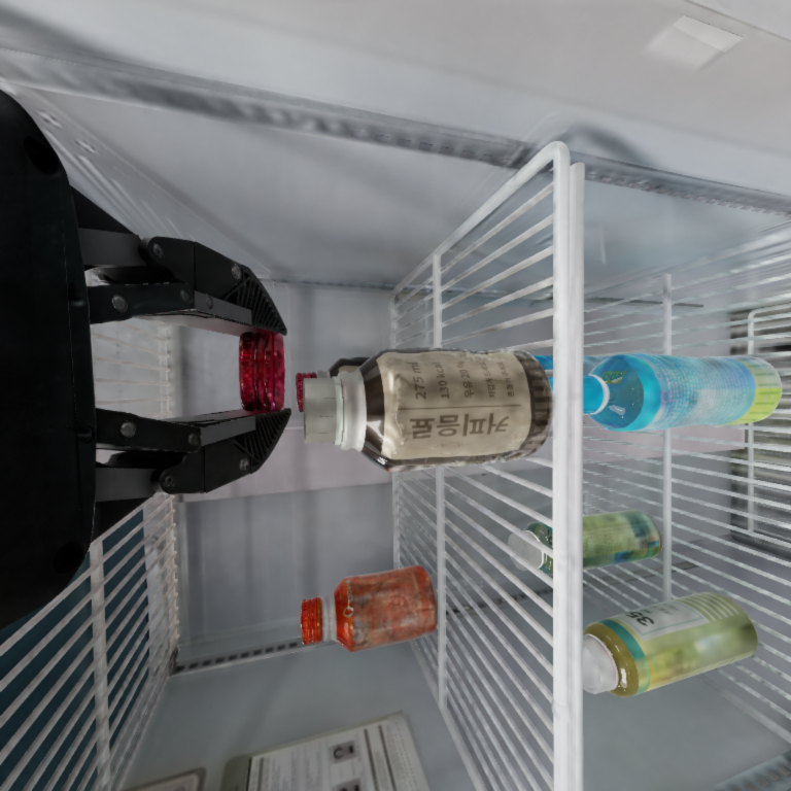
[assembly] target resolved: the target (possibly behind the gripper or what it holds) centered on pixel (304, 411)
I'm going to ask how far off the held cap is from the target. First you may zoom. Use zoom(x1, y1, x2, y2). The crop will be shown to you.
zoom(120, 180, 380, 440)
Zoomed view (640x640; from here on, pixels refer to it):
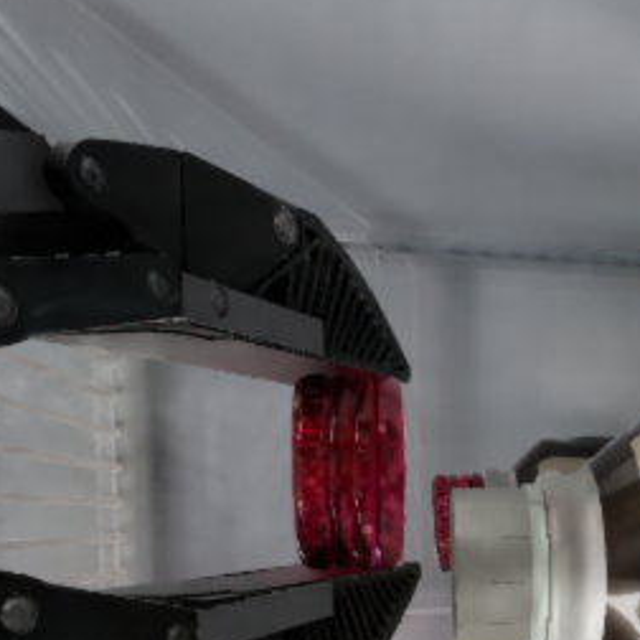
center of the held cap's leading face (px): (402, 473)
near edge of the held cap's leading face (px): (408, 467)
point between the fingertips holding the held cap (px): (359, 473)
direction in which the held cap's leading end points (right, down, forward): [0.94, -0.02, 0.35]
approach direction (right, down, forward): [0.96, -0.02, 0.28]
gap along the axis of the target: 9.5 mm
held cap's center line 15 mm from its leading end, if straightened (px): (321, 473)
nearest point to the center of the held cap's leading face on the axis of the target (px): (404, 571)
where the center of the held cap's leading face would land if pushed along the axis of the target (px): (451, 473)
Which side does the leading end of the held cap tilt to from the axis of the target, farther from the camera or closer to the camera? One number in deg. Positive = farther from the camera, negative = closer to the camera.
4
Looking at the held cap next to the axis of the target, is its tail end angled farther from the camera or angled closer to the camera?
closer
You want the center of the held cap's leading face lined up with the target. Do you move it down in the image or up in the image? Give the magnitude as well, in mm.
down, 19.7 mm
